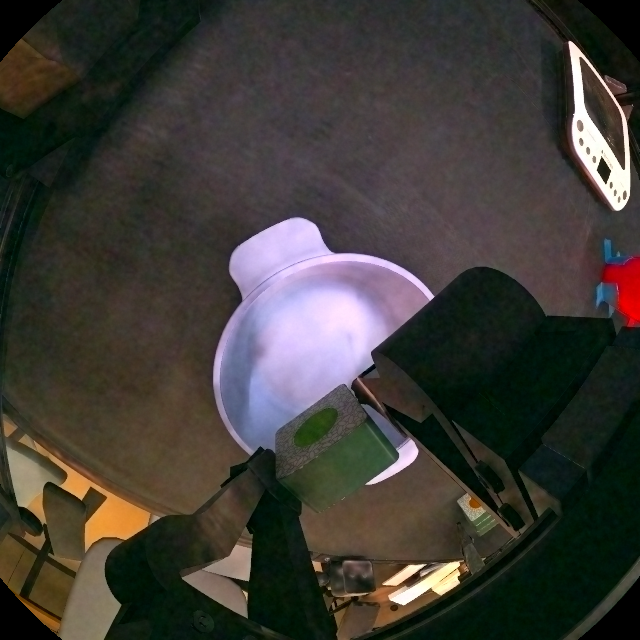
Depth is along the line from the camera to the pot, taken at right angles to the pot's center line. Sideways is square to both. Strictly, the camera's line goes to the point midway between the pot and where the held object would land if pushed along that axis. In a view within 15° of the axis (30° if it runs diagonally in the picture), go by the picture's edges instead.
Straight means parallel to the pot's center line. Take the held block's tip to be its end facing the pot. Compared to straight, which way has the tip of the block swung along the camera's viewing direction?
Away from the camera

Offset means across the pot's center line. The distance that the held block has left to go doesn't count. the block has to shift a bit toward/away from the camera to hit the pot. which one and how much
toward, 6.0 mm

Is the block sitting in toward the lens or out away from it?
out

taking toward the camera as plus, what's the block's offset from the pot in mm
-6.0 mm

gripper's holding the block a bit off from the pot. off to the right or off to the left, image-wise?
to the left

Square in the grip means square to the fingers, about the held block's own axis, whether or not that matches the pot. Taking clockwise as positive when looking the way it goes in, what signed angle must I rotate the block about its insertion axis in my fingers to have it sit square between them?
-3°

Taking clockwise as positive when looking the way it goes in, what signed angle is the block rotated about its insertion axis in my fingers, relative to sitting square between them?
3°

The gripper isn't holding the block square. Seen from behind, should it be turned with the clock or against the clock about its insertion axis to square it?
It should be turned against the clock.
